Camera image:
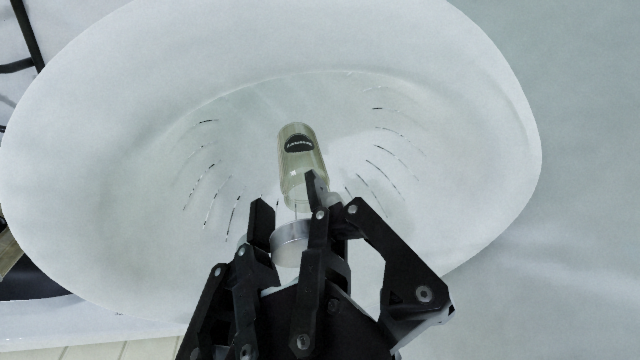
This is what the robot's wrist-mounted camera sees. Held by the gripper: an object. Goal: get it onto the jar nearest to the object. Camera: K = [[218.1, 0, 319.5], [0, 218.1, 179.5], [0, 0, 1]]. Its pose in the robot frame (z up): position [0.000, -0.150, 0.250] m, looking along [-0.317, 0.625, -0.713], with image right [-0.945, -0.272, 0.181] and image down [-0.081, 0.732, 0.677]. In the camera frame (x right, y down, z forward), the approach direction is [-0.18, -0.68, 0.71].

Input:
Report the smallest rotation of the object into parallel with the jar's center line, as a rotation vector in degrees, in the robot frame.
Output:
[4, 2, 0]

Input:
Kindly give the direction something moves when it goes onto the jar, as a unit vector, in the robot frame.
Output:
[0.00, 0.00, -1.00]

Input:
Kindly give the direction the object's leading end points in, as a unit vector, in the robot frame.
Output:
[0.04, -0.06, -1.00]

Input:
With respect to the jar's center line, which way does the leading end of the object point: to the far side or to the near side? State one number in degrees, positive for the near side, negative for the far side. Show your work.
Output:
Leading end at x=302, y=235
10 mm back along its center line: x=304, y=249
If it were straight, that would be at x=303, y=248
The difference has a component of 0.5 px to the far side
At about 0.76 px/mm, that's 0.5 / 0.76 = 0.7 mm
Its back end leans asin(0.7 / 10) = 4° that way, so its leading end points to the near side
Answer: 4
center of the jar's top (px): x=307, y=198
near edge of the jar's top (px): x=305, y=181
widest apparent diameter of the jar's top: 48 px
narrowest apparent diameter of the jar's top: 32 px
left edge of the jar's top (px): x=284, y=202
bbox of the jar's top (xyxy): [283, 180, 331, 213]
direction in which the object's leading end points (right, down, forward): [-0.20, -0.72, 0.66]
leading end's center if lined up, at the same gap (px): x=314, y=233
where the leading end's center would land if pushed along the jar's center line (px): x=296, y=199
